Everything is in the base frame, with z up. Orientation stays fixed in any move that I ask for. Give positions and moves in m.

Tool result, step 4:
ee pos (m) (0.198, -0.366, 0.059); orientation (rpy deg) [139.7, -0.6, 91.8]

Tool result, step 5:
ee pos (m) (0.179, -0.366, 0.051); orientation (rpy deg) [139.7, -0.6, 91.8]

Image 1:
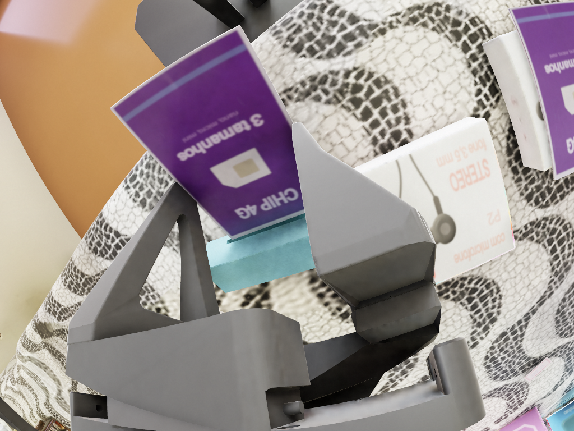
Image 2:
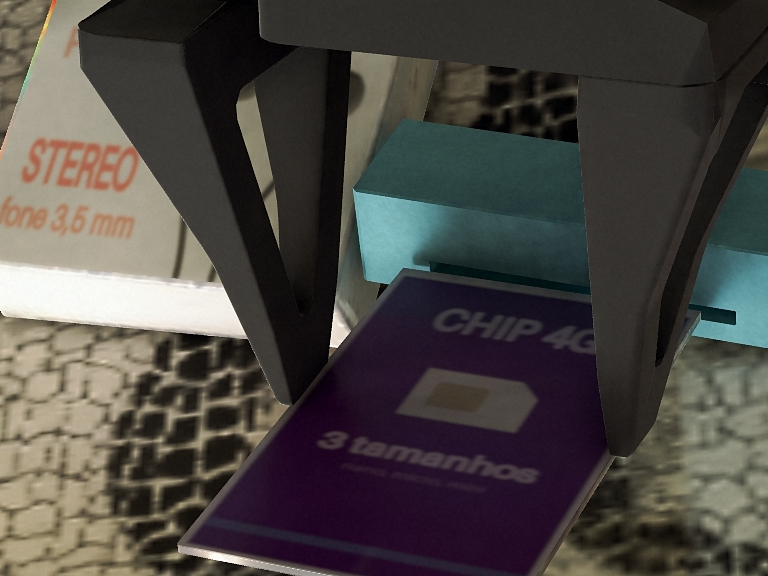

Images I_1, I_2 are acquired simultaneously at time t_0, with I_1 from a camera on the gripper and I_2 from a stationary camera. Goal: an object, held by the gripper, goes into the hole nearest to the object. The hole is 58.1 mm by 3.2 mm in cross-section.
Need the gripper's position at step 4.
(0.198, -0.366, 0.059)
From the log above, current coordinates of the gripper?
(0.179, -0.366, 0.051)
